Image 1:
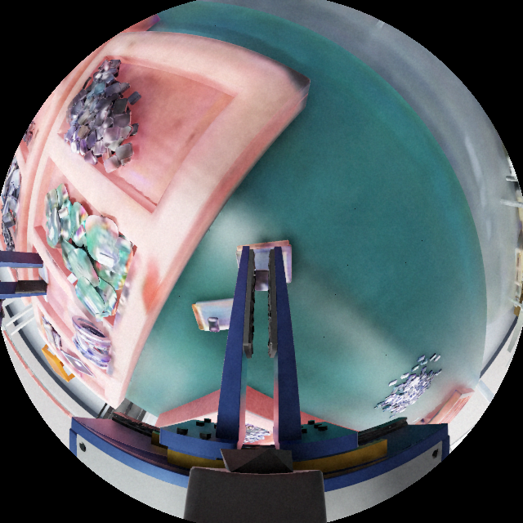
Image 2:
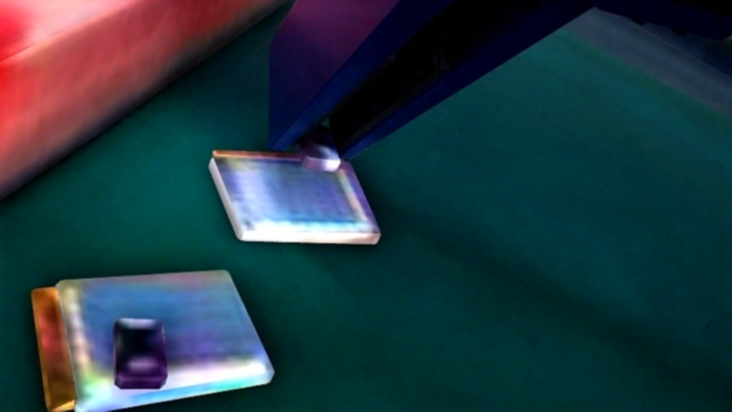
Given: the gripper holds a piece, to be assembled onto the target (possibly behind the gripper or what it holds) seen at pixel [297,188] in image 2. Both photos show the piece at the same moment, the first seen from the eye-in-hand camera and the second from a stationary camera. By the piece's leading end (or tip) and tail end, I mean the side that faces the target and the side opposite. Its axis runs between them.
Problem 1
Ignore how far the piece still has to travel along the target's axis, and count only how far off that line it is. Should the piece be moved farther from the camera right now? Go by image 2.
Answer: Yes
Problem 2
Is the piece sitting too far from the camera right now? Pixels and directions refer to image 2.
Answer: No
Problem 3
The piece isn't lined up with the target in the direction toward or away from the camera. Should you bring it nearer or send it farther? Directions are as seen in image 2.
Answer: Farther
